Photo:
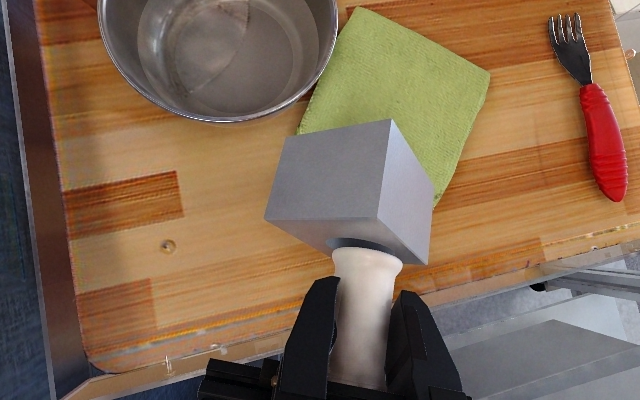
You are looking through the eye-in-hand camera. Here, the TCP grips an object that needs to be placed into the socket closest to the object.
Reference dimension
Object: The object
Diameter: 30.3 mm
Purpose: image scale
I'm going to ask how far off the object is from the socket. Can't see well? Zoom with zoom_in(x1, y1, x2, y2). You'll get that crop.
zoom_in(190, 140, 450, 400)
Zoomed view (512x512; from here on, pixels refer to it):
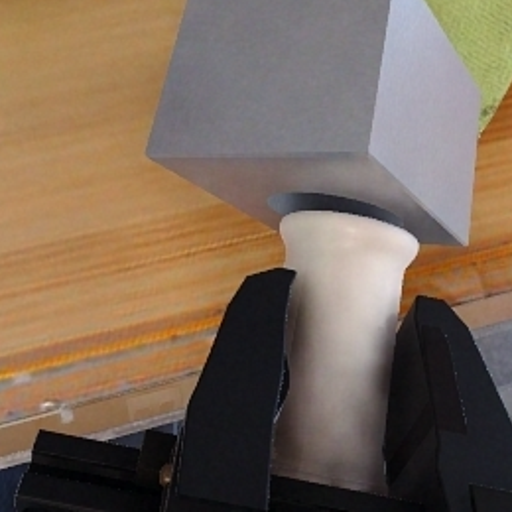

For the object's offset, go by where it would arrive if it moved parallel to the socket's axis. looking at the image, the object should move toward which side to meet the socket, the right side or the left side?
the left side

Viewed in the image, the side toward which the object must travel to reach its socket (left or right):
Left

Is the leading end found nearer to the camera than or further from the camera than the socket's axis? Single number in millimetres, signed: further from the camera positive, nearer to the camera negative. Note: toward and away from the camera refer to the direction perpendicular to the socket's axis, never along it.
-3.7
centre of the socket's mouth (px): [334, 214]
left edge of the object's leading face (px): [281, 218]
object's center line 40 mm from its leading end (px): [319, 425]
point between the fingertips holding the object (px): [335, 321]
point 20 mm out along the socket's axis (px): [319, 302]
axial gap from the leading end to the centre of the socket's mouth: 3.8 mm
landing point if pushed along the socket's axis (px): [351, 213]
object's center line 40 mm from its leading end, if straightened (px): [318, 424]
